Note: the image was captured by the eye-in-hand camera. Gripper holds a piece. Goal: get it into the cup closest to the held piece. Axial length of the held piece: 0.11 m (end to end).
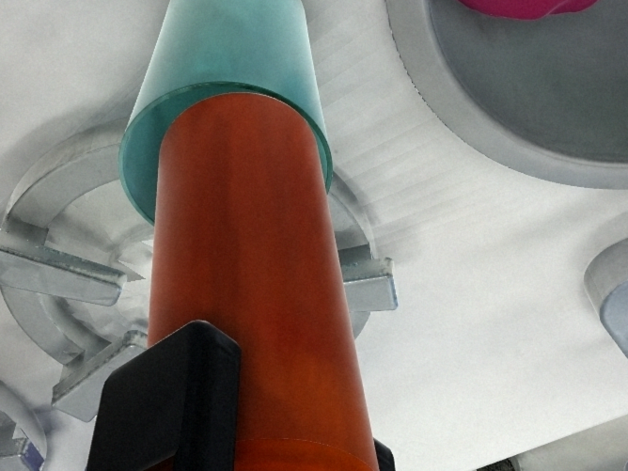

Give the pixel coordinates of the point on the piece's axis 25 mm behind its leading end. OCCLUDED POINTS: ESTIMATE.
[243, 235]

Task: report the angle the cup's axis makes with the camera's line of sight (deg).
39

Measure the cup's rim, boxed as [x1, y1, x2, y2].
[123, 87, 327, 247]

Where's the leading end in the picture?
[238, 156]

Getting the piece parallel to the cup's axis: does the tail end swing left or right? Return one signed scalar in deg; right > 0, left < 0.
-4

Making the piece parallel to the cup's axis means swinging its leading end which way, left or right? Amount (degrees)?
4° right

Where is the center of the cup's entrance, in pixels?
[225, 173]

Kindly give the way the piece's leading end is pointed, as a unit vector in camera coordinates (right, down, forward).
[-0.07, -0.64, 0.76]

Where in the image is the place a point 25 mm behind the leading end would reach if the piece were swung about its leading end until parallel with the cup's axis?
[234, 235]

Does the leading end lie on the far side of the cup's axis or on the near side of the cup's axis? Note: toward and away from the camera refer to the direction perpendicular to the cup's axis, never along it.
Near side

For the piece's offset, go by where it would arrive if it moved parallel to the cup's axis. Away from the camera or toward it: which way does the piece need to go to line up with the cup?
away

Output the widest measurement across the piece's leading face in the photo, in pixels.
158

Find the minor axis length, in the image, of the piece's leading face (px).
125

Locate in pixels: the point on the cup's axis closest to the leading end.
[225, 178]

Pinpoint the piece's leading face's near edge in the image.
[243, 89]

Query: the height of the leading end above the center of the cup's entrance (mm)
2

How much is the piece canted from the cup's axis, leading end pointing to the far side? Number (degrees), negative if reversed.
1

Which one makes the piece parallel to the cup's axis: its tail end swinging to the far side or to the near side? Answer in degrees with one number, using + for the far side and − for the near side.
1

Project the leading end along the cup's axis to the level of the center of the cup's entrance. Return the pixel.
[239, 151]
